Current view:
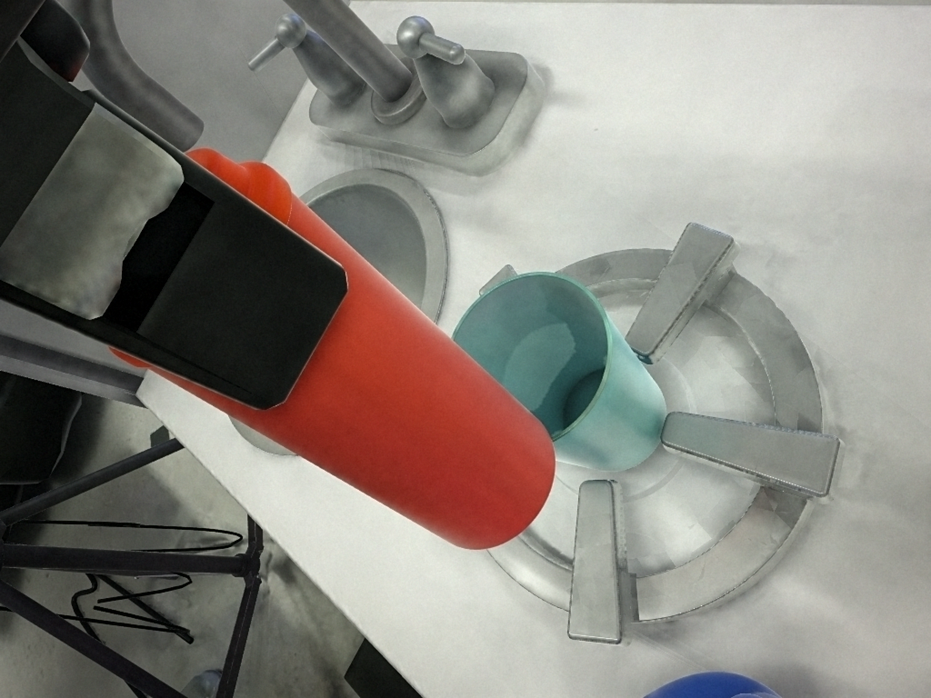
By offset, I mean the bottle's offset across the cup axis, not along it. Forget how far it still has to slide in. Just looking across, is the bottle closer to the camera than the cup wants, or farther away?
closer

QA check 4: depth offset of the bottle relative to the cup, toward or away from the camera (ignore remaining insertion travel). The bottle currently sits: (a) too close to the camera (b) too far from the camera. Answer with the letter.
a

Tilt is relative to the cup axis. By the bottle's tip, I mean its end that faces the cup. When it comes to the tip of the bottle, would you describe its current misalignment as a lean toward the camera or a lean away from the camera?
Toward

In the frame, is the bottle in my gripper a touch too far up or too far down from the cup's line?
down

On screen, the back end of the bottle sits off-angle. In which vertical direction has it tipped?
Up

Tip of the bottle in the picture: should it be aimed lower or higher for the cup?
higher
